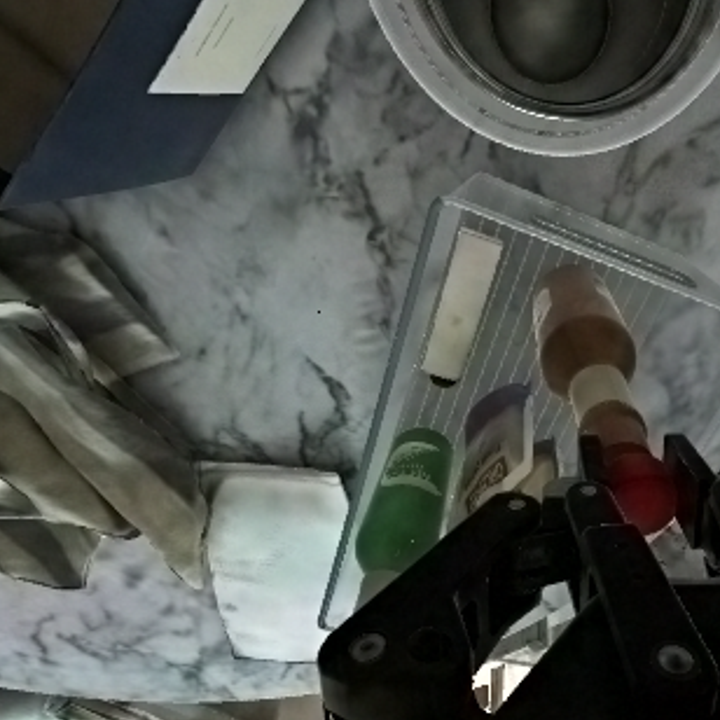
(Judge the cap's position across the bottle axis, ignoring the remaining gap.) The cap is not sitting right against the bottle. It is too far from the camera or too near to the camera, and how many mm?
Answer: Too far from the camera, by 2 mm.

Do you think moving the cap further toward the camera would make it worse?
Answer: No

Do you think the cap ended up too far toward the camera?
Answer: No

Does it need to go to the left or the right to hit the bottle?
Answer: left
